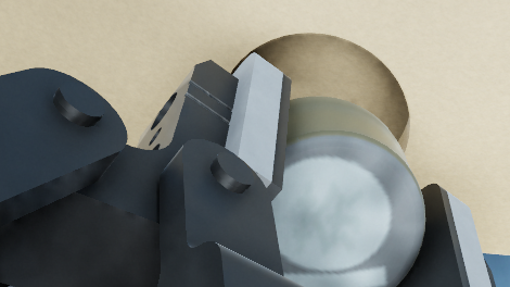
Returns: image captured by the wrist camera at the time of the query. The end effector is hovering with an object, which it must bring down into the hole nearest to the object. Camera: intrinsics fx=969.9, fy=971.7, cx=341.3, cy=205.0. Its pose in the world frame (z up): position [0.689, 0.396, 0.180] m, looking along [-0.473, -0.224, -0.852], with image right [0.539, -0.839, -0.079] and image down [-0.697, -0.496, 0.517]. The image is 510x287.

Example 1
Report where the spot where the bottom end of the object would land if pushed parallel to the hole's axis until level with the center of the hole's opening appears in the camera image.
[326, 127]
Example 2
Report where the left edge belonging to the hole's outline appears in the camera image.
[219, 103]
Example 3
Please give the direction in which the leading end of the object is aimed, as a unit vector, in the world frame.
[-0.27, 0.11, -0.96]
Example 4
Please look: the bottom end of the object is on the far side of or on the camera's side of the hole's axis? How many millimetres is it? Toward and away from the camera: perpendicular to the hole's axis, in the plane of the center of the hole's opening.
0 mm
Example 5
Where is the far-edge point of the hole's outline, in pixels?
[296, 204]
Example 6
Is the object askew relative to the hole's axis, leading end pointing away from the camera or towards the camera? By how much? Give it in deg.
12.7° away
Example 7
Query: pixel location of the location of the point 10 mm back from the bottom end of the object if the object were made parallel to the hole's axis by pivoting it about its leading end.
[307, 221]
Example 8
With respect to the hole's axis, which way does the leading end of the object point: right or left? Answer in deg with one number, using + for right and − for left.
-11.3
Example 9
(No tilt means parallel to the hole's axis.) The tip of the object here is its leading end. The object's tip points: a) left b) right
a
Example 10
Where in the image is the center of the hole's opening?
[313, 124]
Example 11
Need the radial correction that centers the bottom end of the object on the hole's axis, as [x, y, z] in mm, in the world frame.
[-0.7, 2.3, 0.0]
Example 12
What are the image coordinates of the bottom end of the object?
[313, 188]
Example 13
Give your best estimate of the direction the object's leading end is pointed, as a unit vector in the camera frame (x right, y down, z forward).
[-0.16, -0.36, 0.92]
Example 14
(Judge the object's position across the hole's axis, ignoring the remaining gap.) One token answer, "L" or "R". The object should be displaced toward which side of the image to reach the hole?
L
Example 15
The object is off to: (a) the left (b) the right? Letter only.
b
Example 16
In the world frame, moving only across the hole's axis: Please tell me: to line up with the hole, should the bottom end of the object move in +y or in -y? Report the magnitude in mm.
2 mm +y
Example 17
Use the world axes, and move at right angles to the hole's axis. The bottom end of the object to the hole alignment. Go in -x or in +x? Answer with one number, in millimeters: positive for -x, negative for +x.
1
